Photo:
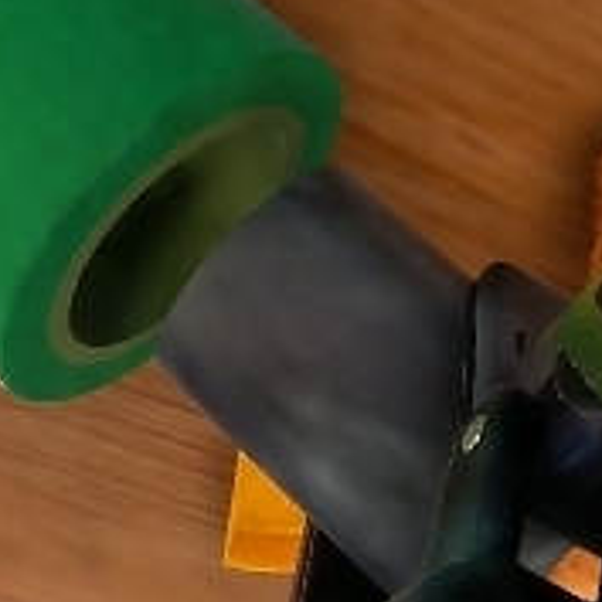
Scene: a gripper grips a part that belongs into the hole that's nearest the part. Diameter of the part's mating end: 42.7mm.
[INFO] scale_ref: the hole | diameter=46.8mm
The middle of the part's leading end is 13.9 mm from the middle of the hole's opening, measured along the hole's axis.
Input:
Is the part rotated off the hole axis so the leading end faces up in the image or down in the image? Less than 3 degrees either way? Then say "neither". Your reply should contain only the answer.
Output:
neither

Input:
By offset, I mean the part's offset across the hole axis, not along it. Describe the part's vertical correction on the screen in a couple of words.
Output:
Move it down

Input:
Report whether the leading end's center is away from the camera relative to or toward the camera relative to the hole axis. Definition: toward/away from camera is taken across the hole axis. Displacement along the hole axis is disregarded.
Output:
toward

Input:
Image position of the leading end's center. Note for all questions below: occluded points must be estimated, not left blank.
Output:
[257, 272]

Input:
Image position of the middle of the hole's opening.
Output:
[182, 240]

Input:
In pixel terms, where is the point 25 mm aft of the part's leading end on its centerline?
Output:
[373, 381]

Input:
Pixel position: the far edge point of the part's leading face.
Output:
[282, 299]

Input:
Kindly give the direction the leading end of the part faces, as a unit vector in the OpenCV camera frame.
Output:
[-0.73, -0.68, 0.08]

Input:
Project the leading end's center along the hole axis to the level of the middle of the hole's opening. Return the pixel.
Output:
[198, 214]
